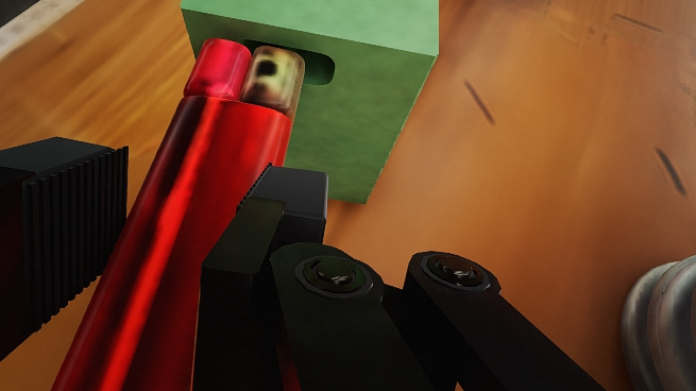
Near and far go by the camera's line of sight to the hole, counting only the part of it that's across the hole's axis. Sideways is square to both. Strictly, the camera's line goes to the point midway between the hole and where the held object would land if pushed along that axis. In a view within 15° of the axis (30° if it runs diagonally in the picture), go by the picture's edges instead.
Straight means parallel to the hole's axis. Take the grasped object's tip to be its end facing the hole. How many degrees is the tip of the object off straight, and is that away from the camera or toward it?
5.5°, away from the camera
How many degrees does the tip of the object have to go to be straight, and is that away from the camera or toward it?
5.5°, toward the camera
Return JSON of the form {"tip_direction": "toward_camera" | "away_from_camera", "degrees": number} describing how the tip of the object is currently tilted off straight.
{"tip_direction": "away_from_camera", "degrees": 5.5}
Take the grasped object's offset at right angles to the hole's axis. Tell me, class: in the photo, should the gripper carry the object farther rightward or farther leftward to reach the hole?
It should carry it farther rightward.
